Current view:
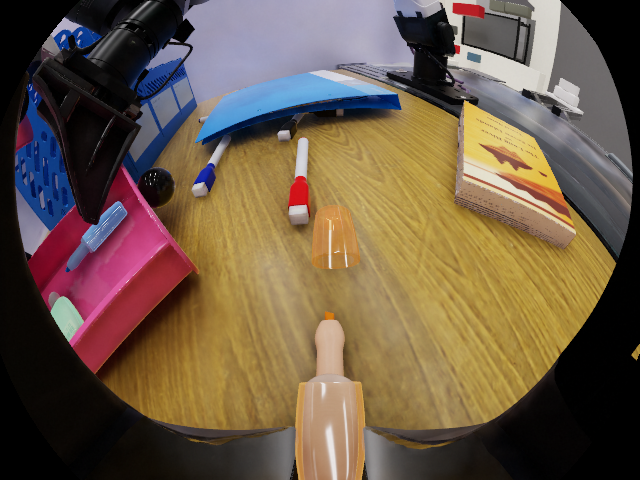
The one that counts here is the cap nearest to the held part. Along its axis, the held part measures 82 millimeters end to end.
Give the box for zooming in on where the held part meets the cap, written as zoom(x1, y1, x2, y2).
zoom(220, 230, 430, 440)
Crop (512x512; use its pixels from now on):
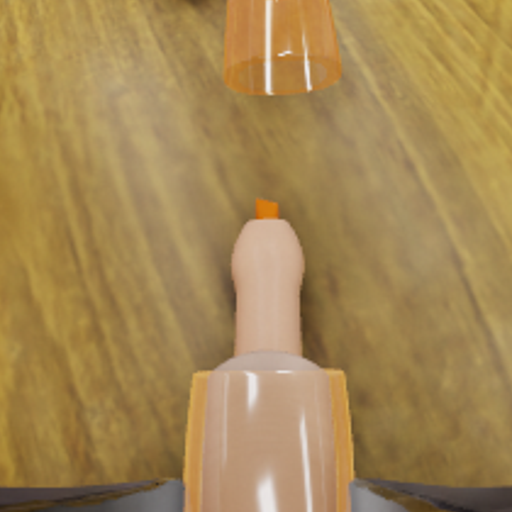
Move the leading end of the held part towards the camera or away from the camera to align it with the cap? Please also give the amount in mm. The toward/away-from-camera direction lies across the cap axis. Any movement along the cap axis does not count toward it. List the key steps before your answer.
Leading end at (266, 198), cap at (282, 76)
Gap along the axis ≈ 26.3 mm
Pushed straight in, it lands at (262, 83)
Its miss has a component of 6.5 px away from the camera
Scale that way ≈ 2.6 px/mm
Offset = 6.5 / 2.6 = 2.5 mm
So: 2.5 mm towards
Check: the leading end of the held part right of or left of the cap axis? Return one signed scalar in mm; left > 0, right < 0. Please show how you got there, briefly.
Leading end at (266, 198), cap at (282, 76)
Gap along the axis ≈ 26.3 mm
Pushed straight in, it lands at (262, 83)
Its miss has a component of 20.2 px left
Scale that way ≈ 4.73 px/mm
Offset = 20.2 / 4.73 = 4.3 mm
So: +4.3
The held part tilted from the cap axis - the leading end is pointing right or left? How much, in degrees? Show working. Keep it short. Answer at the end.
Leading end at (266, 198)
50 mm back along its center line: (269, 468)
If it were straight, that would be at (274, 467)
The difference has a component of 4.9 px left
At about 6.22 px/mm, that's 4.9 / 6.22 = 0.8 mm
Its tail end leans asin(0.8 / 50) = 1° that way, so its leading end points right
So: 1 degree right
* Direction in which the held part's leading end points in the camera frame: [0.01, -0.76, 0.66]
